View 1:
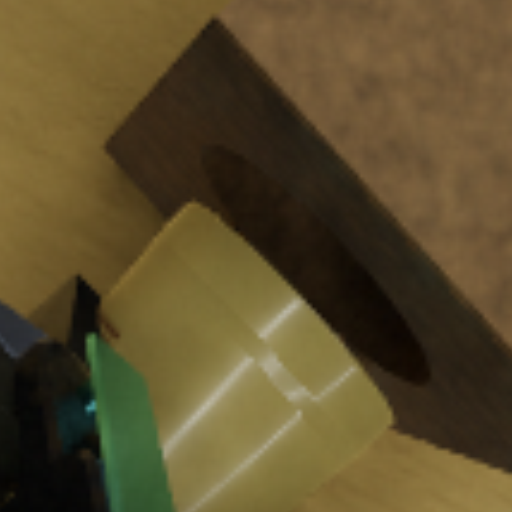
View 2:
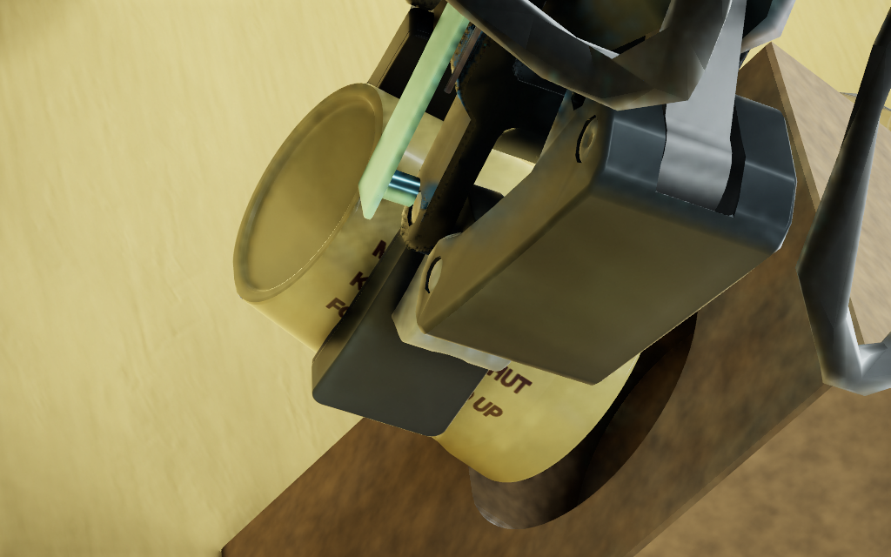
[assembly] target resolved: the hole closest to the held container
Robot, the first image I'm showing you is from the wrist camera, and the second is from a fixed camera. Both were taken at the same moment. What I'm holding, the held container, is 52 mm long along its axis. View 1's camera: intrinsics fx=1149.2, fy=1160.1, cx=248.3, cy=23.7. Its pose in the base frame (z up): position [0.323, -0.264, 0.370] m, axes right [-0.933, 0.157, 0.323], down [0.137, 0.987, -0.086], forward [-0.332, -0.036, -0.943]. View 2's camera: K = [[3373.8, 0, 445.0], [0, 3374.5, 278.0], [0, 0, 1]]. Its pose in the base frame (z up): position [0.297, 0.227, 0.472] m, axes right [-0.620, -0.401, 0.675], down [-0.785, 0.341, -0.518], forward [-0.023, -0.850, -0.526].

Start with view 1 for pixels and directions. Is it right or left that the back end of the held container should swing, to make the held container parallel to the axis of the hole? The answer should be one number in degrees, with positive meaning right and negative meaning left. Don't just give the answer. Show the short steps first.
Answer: Leading end at [288, 309]
20 mm back along its center line: [193, 404]
If it were straight, that would be at [194, 405]
The difference has a component of 0.9 px left
At about 6.84 px/mm, that's 0.9 / 6.84 = 0.1 mm
Its back end leans asin(0.1 / 20) = 0° that way
=> 0

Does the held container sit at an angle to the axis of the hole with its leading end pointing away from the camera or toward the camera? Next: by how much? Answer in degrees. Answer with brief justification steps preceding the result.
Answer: If it were straight, the held container would be seen about 81° from end-on
It's seen about 84° from end-on
Its back end leans 84 - 81 = 3° away from the camera, so its leading end points toward the camera
=> Toward, 3 deg

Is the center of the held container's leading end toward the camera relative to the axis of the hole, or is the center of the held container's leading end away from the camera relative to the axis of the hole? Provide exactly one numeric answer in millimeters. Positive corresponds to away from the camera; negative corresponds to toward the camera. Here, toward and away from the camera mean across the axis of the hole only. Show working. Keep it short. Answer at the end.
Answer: View 1: leading end at [288, 309], hole at [309, 264]
View 2: leading end at [563, 349], hole at [580, 382]
Let g be the gap along the axis, d the offset away from view 1's camera, and s the offset to the right in view 1
s ≈ 2.6 mm
In view 1 it looks 7.1 mm out along the axis: 0.98 g + 0.2 d = 7.1
In view 2 it looks -2.9 mm across the axis (down is positive): 0.96 d + 0.29 s = -2.9
Solving: g = 8.0 mm, d = -3.8 mm
=> -3.8
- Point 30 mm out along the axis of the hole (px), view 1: [172, 403]
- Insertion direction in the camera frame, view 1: [0.71, -0.63, 0.30]
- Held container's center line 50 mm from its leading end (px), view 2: [310, 203]
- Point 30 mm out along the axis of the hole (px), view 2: [440, 290]
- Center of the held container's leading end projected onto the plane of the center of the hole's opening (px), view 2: [599, 373]
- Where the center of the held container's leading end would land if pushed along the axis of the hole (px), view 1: [324, 273]
